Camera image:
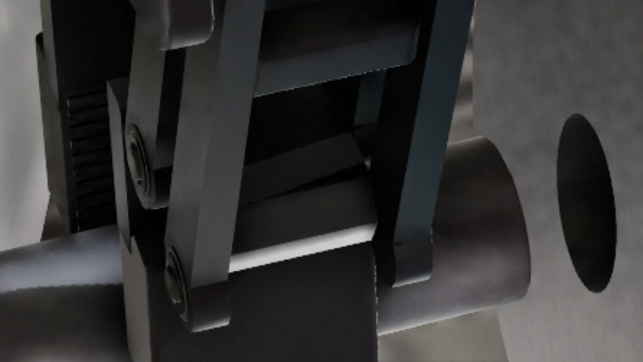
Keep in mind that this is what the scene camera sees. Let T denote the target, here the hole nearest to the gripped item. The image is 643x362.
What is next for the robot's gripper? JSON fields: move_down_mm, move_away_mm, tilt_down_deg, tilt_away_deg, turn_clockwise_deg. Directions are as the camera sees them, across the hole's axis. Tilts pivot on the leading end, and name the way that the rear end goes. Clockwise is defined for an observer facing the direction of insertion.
{"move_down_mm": -0.2, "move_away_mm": 0.3, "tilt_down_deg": -6, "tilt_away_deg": -3, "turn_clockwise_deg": 0}
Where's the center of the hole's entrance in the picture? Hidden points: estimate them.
[586, 203]
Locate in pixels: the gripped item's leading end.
[505, 216]
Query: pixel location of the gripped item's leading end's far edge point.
[485, 218]
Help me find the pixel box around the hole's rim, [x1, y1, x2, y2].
[556, 113, 616, 293]
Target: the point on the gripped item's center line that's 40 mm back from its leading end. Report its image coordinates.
[20, 335]
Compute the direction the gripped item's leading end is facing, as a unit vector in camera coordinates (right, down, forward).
[0.94, -0.21, 0.28]
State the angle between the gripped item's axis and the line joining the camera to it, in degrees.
76 degrees
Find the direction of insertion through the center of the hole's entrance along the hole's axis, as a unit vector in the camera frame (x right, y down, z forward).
[0.94, -0.10, 0.32]
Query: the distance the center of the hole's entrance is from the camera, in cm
45.4 cm
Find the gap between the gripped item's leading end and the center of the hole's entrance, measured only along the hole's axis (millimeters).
7 mm
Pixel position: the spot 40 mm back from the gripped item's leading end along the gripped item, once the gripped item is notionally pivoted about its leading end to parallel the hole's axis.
[16, 278]
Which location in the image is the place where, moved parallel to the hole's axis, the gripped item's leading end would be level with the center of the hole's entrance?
[587, 206]
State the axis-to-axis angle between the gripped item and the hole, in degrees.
7 degrees
